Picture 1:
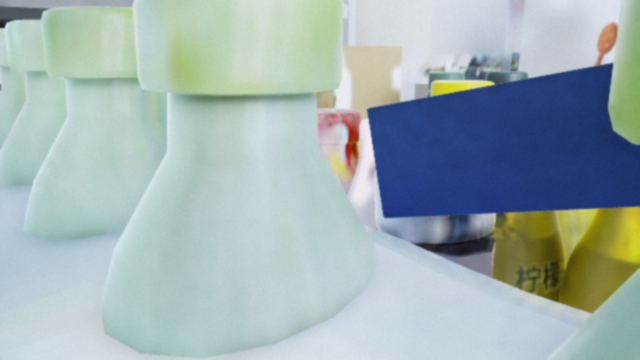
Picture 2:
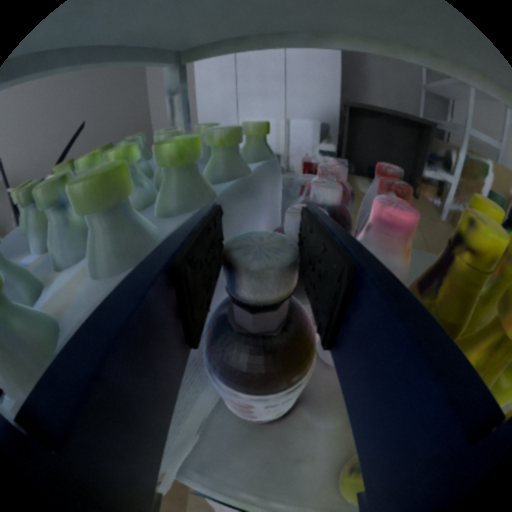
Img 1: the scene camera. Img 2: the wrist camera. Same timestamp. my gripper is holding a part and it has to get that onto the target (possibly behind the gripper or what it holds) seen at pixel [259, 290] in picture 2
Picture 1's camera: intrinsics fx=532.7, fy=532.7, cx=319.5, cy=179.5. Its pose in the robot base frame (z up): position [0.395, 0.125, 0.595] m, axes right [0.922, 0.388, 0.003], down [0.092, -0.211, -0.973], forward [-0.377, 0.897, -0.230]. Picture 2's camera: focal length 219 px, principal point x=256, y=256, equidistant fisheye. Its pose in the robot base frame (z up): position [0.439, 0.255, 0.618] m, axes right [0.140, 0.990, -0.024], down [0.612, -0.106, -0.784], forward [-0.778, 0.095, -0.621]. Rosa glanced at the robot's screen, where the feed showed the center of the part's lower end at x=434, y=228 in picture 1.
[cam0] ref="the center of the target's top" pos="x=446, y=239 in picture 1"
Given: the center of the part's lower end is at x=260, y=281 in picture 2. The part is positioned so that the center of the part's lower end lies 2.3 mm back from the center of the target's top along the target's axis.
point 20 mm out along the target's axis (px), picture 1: x=450, y=166
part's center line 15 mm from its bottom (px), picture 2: x=260, y=252
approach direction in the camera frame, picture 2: [0.02, 0.78, 0.62]
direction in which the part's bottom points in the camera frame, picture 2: [0.01, 0.83, 0.55]
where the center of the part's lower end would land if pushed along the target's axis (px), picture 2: x=260, y=284
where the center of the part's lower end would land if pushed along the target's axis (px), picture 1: x=434, y=236
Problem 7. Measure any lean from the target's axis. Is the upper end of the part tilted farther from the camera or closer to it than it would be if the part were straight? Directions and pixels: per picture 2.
farther
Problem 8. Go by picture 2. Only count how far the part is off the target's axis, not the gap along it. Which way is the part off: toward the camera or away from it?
Away from the camera, 4 mm.
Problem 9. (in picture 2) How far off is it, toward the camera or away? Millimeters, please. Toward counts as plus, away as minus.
-4 mm
